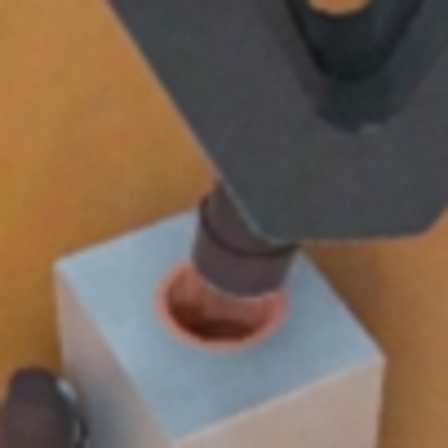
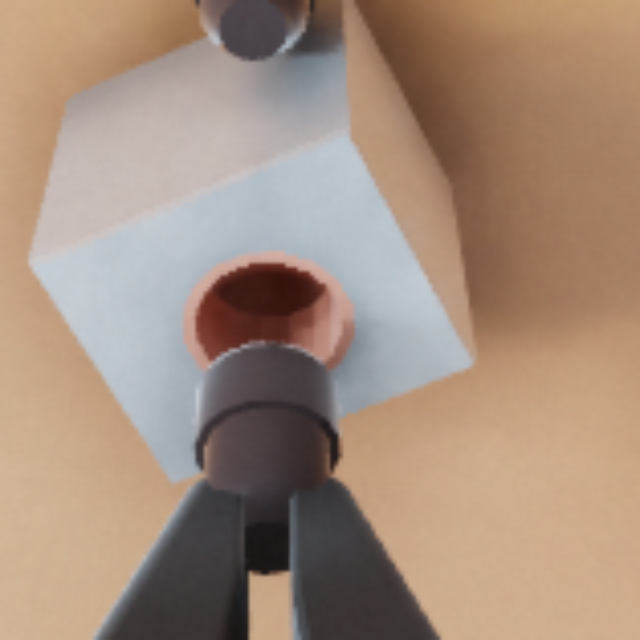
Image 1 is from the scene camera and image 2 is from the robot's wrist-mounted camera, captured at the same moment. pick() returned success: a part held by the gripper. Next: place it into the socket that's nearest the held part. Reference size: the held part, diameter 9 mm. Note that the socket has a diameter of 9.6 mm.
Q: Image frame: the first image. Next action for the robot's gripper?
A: Swing the part's back end 10 degrees left, pivoting on its leading end. Shift the part 1.6 mm left. Then push it straight in.
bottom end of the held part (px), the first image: (240,266)
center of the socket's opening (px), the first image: (221,300)
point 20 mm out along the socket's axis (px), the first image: (221,129)
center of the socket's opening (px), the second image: (268,324)
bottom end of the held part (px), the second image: (267,383)
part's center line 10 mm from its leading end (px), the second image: (267,507)
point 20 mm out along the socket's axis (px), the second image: (263,534)
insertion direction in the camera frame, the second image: [-0.02, -0.40, 0.92]
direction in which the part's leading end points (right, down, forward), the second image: [-0.03, -0.55, 0.84]
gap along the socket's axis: 4.2 mm
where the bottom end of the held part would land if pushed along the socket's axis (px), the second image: (268,344)
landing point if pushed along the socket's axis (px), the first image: (240,299)
